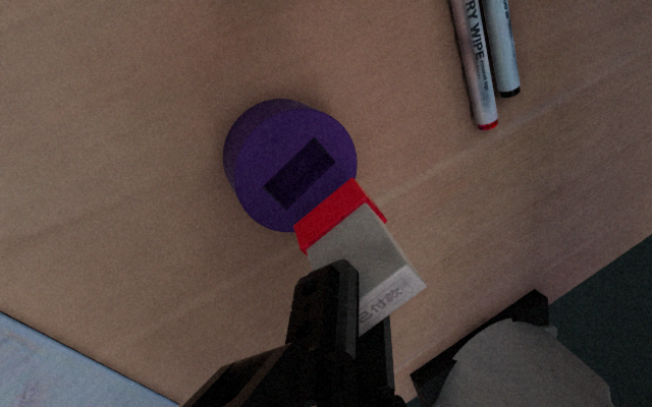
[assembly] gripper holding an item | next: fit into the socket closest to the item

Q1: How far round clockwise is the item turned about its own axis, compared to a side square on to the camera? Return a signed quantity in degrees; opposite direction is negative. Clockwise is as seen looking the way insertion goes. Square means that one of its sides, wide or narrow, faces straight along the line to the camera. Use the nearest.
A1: -16
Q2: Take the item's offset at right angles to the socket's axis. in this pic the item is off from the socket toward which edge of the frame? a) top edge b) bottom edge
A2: b
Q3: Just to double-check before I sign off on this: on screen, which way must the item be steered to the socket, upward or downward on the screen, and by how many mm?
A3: Upward, 7.5 mm
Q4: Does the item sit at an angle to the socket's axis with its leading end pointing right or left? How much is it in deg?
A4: Right, 10°
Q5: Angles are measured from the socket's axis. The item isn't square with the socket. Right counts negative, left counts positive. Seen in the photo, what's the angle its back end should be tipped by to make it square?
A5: -10°
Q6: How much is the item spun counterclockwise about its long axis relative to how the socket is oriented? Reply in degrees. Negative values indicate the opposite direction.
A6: +1
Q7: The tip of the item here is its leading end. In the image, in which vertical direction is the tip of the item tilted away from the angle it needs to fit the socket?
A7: Up
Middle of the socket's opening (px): (299, 174)
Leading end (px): (333, 212)
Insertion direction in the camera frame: [-0.39, -0.37, 0.84]
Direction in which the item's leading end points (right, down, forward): [-0.22, -0.47, 0.85]
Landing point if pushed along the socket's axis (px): (305, 185)
